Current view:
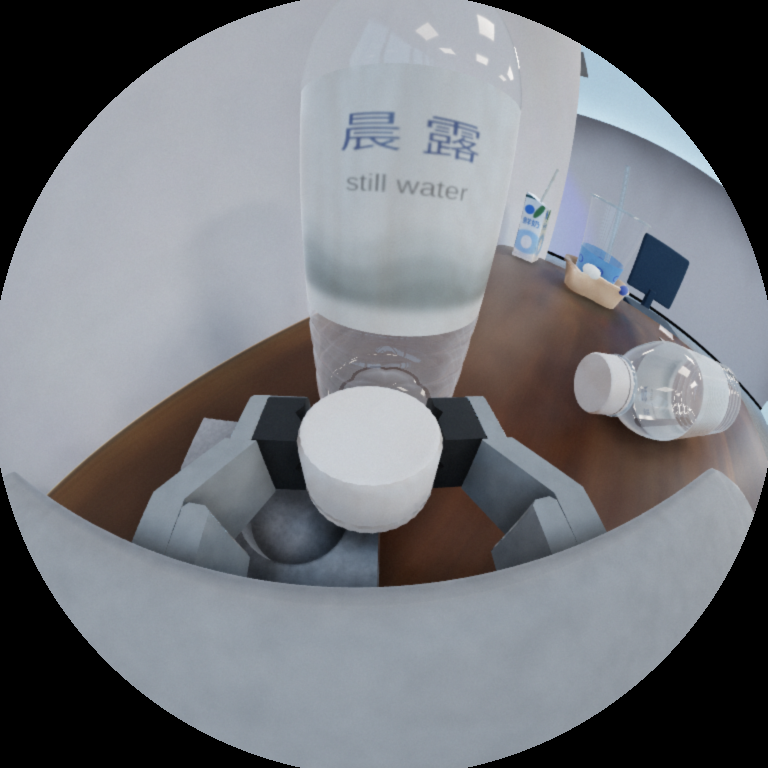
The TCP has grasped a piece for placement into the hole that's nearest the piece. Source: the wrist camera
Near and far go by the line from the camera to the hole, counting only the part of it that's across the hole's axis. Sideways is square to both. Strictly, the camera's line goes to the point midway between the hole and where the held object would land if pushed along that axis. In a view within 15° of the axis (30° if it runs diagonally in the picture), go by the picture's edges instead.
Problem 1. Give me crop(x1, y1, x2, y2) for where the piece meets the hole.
crop(110, 280, 540, 710)
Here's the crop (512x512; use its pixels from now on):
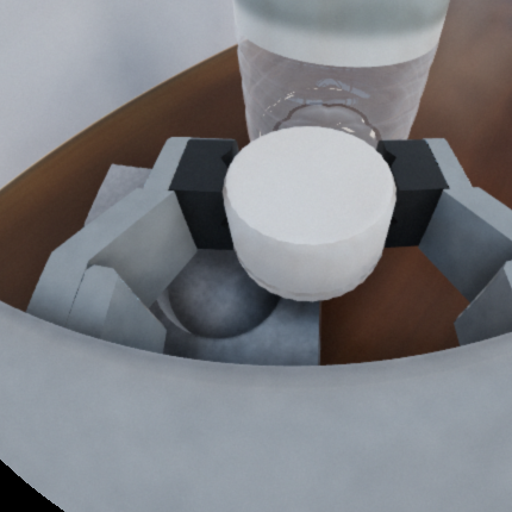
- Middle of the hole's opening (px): (215, 271)
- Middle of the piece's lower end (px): (308, 235)
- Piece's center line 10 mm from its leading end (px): (309, 205)
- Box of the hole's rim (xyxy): [152, 211, 285, 338]
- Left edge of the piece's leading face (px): (236, 253)
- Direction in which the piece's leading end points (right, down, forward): [-0.05, 0.82, 0.57]
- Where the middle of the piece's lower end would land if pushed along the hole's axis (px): (308, 252)
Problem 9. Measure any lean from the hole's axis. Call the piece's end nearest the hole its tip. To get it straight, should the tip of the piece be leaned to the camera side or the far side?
Lean it 9° to the far side.
